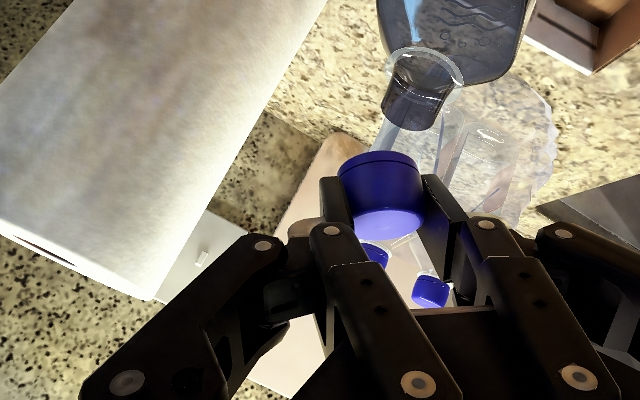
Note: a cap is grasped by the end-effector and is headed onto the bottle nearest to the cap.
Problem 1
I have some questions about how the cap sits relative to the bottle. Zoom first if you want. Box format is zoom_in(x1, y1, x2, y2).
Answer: zoom_in(280, 10, 530, 260)
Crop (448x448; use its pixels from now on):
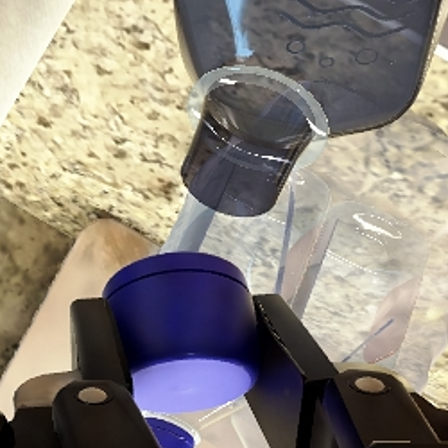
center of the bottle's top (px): (228, 185)
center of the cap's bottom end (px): (173, 289)
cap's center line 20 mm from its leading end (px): (183, 379)
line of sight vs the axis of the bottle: 55°
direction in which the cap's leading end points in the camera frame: [-0.04, -0.89, 0.46]
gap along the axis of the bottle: 32.0 mm
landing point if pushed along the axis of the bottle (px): (227, 167)
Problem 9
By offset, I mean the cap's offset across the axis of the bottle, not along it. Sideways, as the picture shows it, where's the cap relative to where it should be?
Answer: Too far left
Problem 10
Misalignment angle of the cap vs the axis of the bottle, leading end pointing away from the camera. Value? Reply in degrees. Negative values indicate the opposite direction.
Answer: 7
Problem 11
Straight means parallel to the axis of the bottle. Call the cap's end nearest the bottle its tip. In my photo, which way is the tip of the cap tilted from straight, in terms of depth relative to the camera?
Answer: Away from the camera
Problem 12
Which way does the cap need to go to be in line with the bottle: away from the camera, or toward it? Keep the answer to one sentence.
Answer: It needs to go away from the camera.
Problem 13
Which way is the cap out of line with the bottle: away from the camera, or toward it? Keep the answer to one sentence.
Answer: It is out of line toward the camera.
